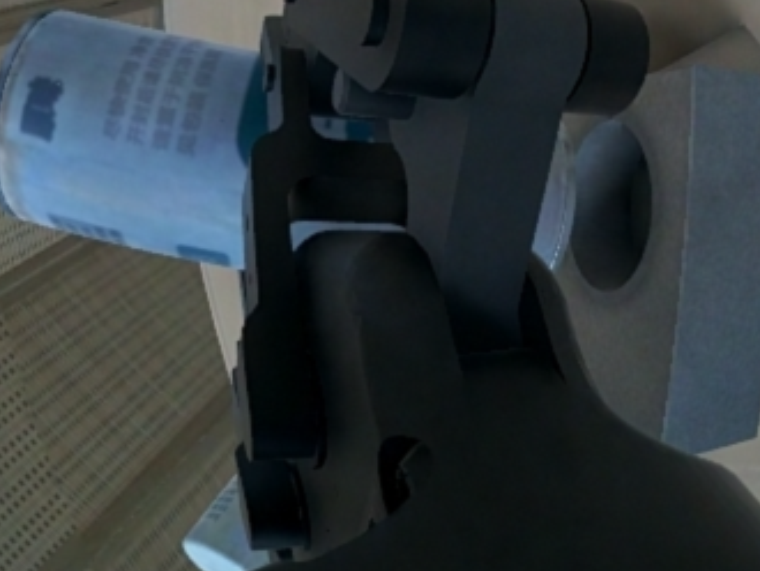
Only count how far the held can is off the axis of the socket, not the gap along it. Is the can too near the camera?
Yes
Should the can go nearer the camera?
No
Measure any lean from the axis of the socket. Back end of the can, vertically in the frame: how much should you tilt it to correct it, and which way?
5°, down
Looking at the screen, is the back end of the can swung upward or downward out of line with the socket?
upward
